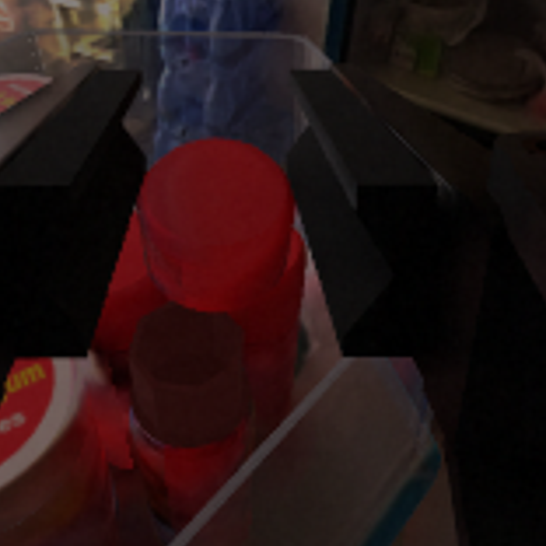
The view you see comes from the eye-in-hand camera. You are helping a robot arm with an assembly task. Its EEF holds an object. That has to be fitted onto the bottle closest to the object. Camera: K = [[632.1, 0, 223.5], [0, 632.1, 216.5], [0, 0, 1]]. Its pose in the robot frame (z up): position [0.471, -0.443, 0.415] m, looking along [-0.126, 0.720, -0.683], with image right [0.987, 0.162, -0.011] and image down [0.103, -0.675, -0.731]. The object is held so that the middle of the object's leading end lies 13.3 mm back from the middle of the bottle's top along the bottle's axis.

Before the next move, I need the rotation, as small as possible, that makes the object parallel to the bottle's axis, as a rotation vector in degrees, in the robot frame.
[-9, -3, 0]
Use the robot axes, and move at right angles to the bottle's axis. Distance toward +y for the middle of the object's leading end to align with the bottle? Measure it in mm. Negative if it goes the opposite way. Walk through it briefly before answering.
Move to the right ≈ -7.0 mm, along [0.97, 0.23, 0.00]
Move away from the viewer ≈ -12.5 mm, along [-0.23, 0.97, 0.00]
y: -7.0 × 0.23 + -12.5 × 0.97 = -13.7 mm
Answer: -13.7
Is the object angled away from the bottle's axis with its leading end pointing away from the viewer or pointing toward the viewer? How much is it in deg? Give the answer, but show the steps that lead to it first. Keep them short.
If it were straight, the object would be seen about 44° from end-on
It's seen about 35° from end-on
Its tail end leans 44 - 35 = 9° toward the viewer, so its leading end points away from the viewer
Answer: away, 9 degrees
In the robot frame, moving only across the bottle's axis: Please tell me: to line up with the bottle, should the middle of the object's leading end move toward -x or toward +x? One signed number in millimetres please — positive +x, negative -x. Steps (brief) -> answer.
Move to the right ≈ -7.0 mm, along [0.97, 0.23, 0.00]
Move away from the viewer ≈ -12.5 mm, along [-0.23, 0.97, 0.00]
x: -7.0 × 0.97 + -12.5 × -0.23 = -3.9 mm
Answer: -3.9
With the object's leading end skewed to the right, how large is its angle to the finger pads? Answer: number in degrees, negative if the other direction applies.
0
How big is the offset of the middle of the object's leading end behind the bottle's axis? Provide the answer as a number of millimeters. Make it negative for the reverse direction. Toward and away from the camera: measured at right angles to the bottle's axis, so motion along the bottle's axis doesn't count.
12.5
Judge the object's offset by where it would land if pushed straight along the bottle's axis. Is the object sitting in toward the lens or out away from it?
out
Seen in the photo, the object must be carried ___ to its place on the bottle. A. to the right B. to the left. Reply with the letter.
B
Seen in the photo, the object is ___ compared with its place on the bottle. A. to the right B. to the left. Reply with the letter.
A
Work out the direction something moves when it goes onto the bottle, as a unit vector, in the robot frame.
[0.00, 0.00, -1.00]
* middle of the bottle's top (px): [186, 342]
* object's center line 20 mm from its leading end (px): [216, 185]
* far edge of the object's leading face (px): [212, 195]
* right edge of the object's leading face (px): [287, 246]
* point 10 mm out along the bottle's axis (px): [183, 311]
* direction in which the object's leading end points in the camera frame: [-0.01, 0.61, 0.79]
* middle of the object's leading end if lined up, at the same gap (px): [182, 300]
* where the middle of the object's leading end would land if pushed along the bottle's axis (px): [217, 293]
